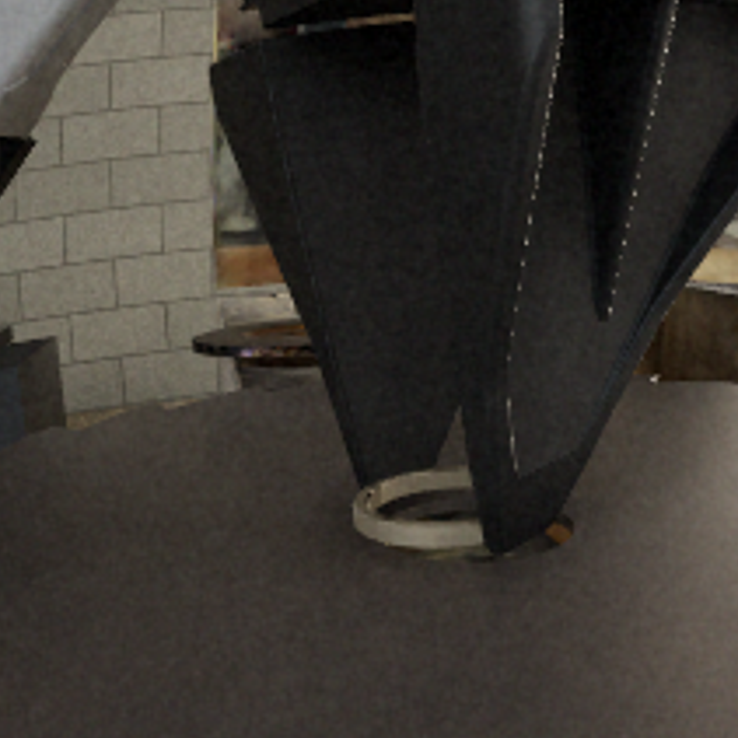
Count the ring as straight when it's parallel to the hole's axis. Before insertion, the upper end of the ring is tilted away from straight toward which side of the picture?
Left
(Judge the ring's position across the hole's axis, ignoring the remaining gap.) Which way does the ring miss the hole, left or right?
left
